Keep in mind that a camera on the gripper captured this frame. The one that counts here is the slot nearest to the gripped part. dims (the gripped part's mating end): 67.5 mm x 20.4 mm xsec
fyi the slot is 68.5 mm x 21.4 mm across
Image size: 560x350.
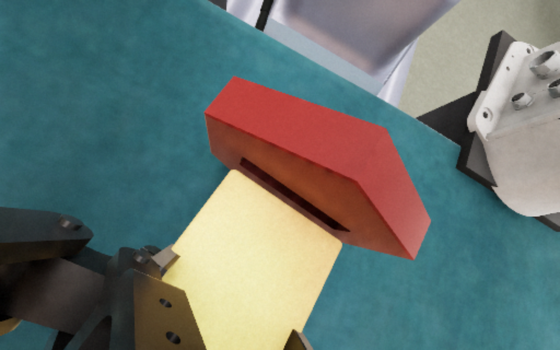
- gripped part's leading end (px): (284, 208)
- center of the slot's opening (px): (292, 196)
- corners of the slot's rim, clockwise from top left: (242, 155), (352, 232), (333, 229), (239, 164)
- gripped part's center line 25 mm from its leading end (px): (259, 251)
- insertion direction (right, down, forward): [0.53, -0.81, 0.26]
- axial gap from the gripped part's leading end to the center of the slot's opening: 8.2 mm
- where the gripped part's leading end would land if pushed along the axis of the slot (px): (292, 195)
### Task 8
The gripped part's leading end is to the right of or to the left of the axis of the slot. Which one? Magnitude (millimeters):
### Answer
0.6 mm left
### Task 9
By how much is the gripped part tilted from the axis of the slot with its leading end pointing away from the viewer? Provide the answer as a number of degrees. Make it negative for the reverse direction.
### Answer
7
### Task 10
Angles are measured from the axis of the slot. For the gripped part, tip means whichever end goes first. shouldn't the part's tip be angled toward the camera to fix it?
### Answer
yes
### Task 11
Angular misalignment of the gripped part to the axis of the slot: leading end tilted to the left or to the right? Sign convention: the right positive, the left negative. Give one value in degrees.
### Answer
-2
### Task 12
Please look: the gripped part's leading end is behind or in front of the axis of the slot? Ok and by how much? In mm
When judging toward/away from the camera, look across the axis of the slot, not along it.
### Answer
Hard to tell from this view: somewhere between 8.0 mm in front and 4.0 mm behind. A closer look or another angle would help.
